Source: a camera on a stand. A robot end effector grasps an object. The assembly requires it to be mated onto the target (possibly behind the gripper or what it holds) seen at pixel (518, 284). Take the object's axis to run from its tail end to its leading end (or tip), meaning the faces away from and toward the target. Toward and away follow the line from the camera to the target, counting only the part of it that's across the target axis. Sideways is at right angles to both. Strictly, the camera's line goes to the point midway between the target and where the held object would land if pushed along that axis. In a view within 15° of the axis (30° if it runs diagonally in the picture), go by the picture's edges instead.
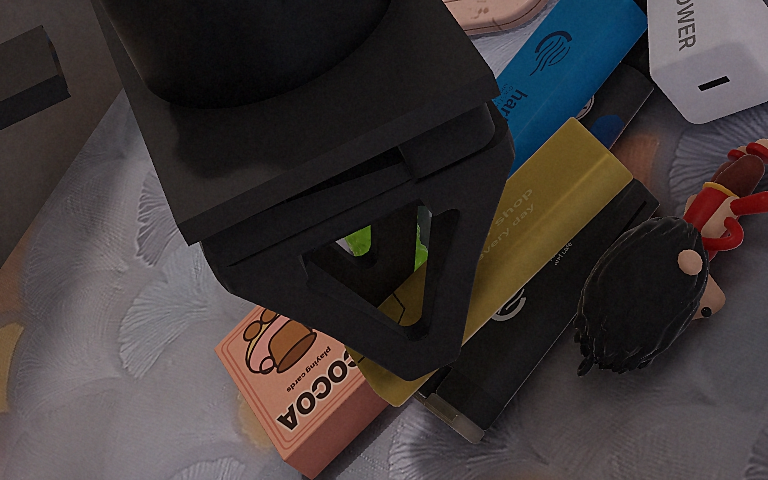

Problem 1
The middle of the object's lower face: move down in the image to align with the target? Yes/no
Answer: no

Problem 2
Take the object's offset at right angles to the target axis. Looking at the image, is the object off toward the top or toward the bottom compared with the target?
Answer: It's off toward the bottom of the image.

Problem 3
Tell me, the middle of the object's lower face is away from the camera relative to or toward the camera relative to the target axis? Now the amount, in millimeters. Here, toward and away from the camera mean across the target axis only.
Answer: 9.7 mm toward

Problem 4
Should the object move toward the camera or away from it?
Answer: away

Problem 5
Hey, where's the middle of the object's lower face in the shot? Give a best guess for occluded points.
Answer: [498, 273]

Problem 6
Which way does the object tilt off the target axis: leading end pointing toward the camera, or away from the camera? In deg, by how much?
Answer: 1 degree toward

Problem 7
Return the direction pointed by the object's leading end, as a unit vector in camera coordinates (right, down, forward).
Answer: [0.59, 0.49, 0.65]

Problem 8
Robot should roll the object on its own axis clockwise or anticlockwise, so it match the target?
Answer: anticlockwise

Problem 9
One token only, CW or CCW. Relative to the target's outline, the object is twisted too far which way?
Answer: CW

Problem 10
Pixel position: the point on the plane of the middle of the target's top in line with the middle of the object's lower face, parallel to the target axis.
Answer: [535, 307]

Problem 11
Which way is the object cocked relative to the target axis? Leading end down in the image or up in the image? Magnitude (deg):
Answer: 1 degree up

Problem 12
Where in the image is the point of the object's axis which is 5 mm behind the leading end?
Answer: [487, 263]
